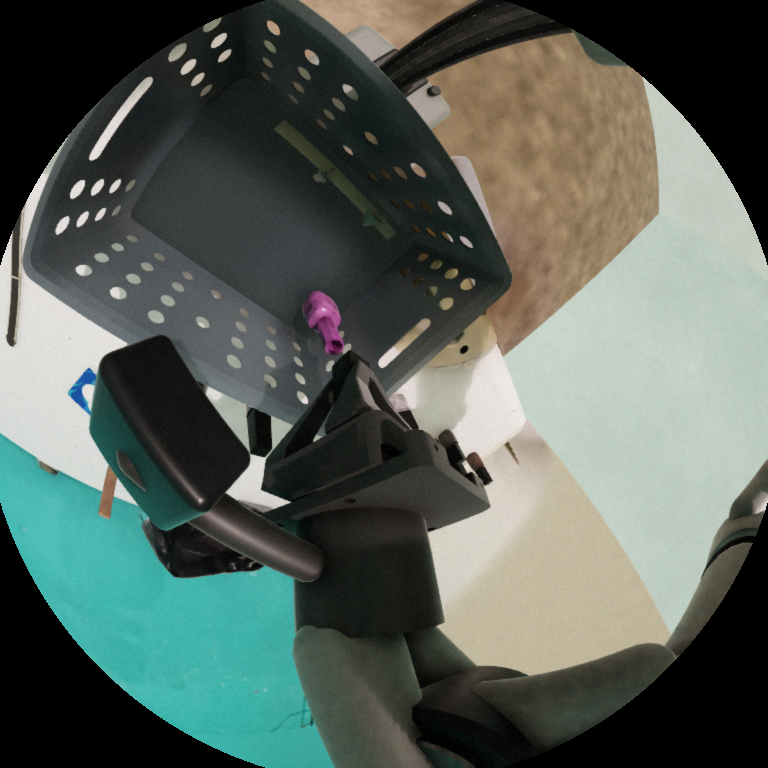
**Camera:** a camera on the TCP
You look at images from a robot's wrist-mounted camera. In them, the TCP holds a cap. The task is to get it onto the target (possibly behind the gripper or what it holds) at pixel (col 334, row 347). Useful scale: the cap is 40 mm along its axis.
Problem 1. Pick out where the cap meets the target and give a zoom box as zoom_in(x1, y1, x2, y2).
zoom_in(300, 310, 400, 410)
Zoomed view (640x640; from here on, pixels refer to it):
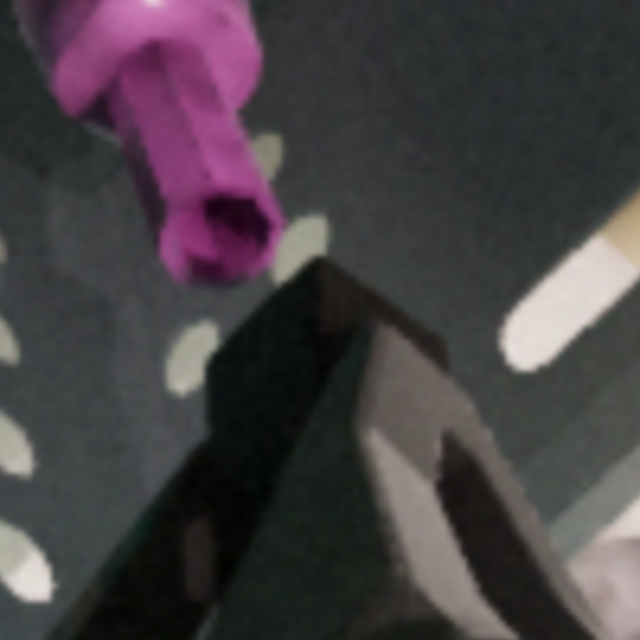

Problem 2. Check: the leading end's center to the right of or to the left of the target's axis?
Right

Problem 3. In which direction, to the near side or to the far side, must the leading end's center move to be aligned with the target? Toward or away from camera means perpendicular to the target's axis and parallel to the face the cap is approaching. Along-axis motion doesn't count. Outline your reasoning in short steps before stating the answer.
Leading end at (326, 356), target at (221, 237)
Gap along the axis ≈ 20.2 mm
Pushed straight on, it lands at (281, 255)
Its miss has a component of 39.5 px to the far side
Scale that way ≈ 6.98 px/mm
Offset = 39.5 / 6.98 = 5.7 mm
Answer: Near side
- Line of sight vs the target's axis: 35°
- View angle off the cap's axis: 37°
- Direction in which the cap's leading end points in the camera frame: [-0.11, -0.66, 0.75]
